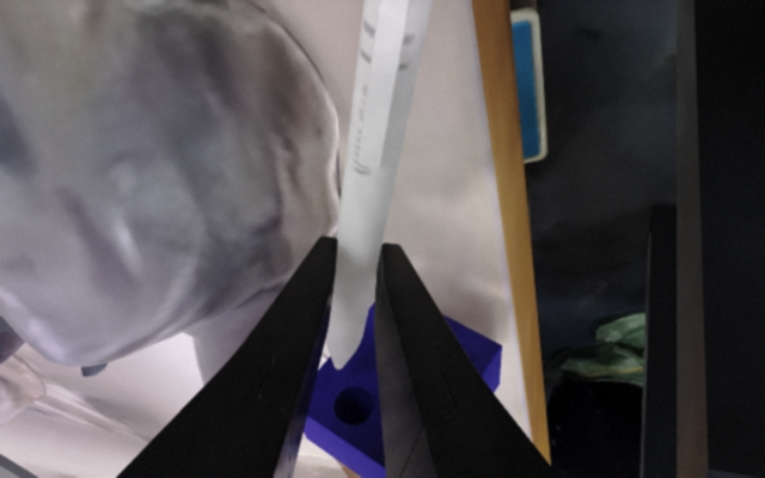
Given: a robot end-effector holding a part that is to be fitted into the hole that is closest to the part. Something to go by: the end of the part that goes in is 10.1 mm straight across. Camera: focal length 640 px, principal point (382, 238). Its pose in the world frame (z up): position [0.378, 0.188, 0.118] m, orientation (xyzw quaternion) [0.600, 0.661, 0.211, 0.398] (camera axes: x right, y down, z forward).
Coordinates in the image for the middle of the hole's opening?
(353, 405)

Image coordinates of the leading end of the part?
(338, 369)

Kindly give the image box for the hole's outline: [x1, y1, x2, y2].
[334, 386, 373, 424]

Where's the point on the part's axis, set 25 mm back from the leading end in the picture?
(345, 326)

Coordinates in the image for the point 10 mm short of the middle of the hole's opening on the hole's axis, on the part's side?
(348, 389)

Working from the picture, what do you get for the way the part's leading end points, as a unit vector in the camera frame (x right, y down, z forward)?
[-0.13, 0.62, 0.78]

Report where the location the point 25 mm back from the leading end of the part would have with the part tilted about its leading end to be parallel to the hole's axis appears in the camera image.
(322, 324)

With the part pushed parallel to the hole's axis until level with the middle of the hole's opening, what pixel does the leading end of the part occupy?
(342, 382)

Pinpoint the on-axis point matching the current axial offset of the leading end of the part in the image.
(349, 392)

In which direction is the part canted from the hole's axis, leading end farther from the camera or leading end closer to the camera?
farther

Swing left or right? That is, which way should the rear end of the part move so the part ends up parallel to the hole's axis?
left

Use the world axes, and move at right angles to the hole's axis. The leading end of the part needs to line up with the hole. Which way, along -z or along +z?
+z

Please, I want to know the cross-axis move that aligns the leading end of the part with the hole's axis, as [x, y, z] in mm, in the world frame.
[-0.4, 5.7, 6.2]

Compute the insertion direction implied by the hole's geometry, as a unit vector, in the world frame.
[1.00, 0.07, 0.00]

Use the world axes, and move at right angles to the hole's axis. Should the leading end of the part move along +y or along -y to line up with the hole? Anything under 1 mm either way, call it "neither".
+y

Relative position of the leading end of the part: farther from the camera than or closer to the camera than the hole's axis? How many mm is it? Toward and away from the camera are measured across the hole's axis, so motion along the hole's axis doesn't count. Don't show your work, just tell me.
8.3 mm farther

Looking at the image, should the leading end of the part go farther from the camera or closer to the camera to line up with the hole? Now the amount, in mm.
8.3 mm closer
